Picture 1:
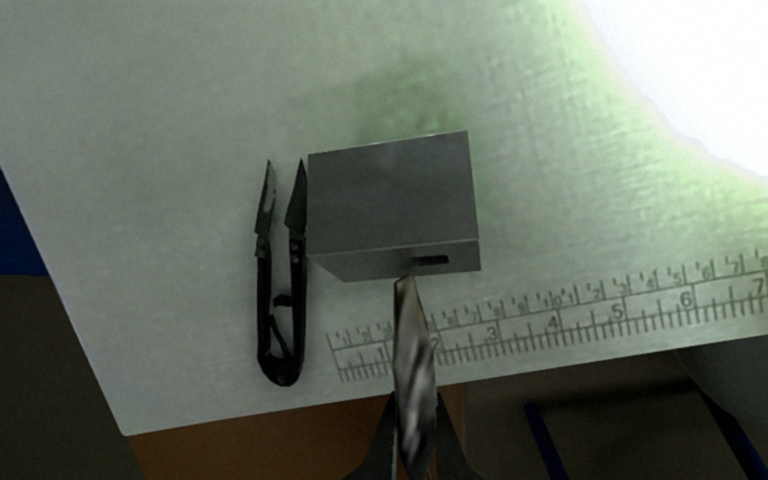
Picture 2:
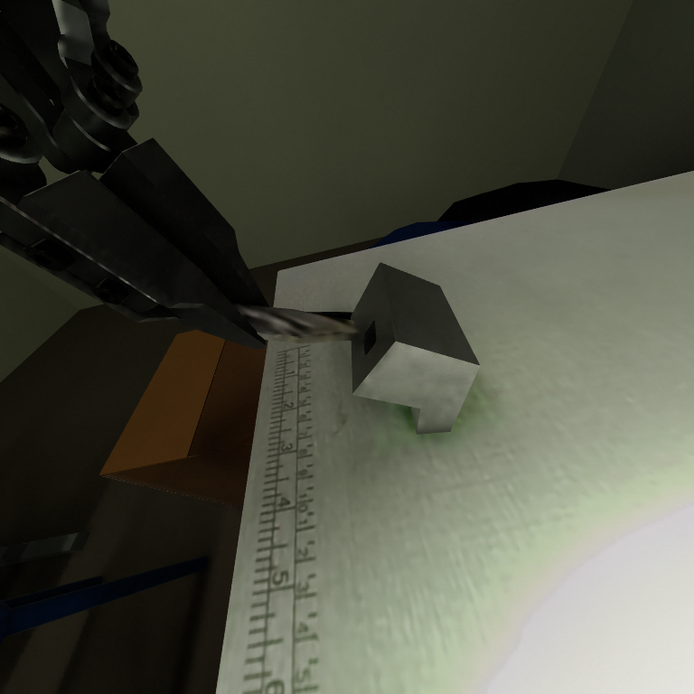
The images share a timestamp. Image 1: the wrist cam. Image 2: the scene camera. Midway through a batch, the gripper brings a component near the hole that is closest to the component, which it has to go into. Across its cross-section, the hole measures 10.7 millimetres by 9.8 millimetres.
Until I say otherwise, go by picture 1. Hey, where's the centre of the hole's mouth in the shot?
(429, 260)
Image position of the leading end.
(407, 271)
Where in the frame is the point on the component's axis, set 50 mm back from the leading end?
(415, 447)
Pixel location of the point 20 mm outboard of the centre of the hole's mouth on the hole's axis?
(434, 333)
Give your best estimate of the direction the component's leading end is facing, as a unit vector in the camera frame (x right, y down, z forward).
[-0.04, -1.00, 0.08]
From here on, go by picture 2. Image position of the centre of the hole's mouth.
(369, 338)
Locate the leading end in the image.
(359, 334)
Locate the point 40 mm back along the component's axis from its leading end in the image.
(258, 320)
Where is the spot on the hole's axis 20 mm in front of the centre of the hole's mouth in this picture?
(316, 323)
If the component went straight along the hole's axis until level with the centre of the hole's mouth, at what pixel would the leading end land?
(361, 334)
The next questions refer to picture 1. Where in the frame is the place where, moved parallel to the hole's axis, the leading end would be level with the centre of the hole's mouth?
(407, 268)
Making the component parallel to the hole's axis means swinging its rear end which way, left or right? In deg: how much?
right, 1°
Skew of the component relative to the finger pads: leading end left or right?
left
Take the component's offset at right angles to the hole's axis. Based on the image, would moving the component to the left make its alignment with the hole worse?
Yes
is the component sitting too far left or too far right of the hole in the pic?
too far left
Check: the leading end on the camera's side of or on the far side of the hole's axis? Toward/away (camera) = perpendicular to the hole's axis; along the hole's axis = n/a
far side
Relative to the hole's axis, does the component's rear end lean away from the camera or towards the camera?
away
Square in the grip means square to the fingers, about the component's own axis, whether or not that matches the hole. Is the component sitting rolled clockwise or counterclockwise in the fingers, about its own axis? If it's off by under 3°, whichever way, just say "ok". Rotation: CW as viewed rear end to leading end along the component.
clockwise
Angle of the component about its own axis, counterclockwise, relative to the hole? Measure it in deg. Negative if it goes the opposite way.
-17
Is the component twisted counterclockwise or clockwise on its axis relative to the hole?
clockwise
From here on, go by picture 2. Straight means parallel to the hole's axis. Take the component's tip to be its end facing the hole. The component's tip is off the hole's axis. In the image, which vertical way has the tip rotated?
Up
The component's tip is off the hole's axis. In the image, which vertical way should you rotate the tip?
Down
